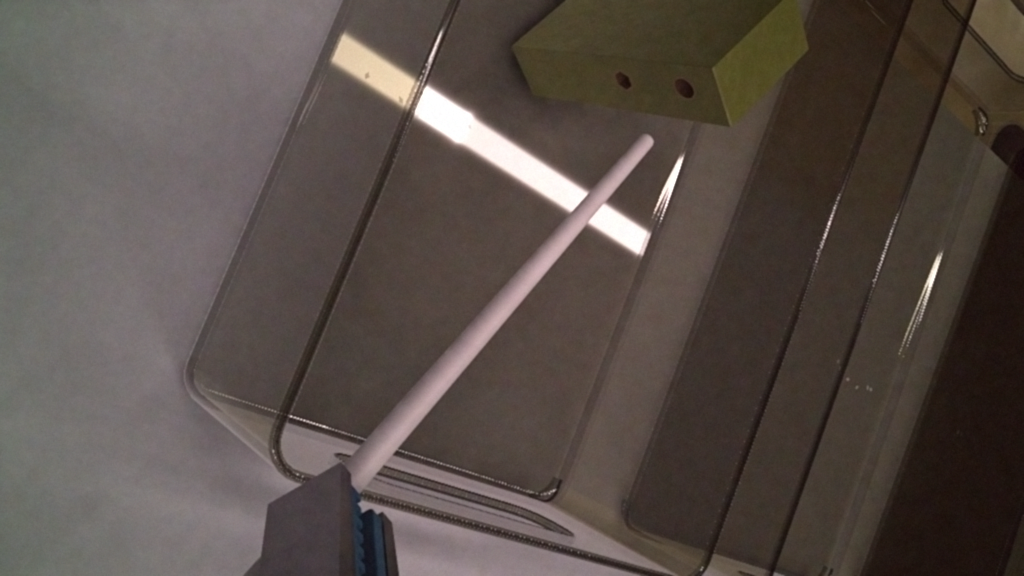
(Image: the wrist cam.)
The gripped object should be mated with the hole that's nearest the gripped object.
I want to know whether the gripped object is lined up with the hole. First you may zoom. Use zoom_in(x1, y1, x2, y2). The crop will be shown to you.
zoom_in(490, 20, 710, 240)
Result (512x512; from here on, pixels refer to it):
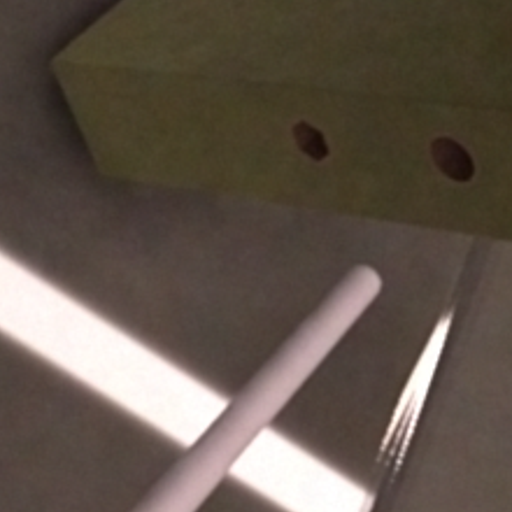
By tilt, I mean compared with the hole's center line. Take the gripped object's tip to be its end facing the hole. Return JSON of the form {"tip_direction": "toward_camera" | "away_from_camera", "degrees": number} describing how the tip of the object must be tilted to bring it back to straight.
{"tip_direction": "toward_camera", "degrees": 9}
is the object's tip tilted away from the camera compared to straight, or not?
yes
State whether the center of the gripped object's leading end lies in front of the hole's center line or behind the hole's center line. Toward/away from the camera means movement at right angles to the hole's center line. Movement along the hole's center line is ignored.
In front
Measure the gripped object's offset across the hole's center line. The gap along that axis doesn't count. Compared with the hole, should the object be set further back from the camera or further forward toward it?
Further back
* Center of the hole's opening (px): (452, 159)
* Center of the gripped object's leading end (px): (368, 276)
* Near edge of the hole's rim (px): (464, 147)
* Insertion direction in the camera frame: [0.67, -0.66, 0.35]
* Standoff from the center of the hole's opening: 21 mm
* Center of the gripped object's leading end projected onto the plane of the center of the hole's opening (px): (476, 170)
